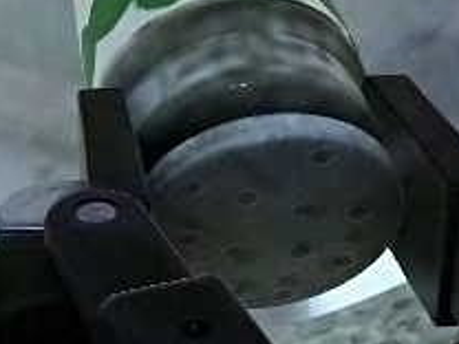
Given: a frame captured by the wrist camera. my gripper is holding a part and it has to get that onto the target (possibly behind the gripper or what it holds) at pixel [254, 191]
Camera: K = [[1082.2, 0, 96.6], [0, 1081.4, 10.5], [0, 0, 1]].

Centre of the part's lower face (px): [262, 204]
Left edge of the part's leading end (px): [132, 236]
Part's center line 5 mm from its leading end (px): [269, 232]
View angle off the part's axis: 52 deg
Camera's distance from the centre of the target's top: 16.5 cm
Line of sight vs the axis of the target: 44 deg
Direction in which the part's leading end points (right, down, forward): [-0.08, -0.65, 0.76]
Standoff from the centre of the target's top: 5.1 mm
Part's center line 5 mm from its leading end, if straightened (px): [270, 228]
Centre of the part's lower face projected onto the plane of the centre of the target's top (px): [255, 180]
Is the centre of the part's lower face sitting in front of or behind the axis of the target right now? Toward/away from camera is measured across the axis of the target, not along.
In front
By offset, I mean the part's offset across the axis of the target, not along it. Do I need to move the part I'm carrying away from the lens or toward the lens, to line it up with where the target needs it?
I need to move it away from the lens.
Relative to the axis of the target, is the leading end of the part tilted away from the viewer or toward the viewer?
Toward
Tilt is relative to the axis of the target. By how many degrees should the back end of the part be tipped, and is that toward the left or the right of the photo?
2°, toward the right.
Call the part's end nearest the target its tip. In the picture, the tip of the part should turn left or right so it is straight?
left
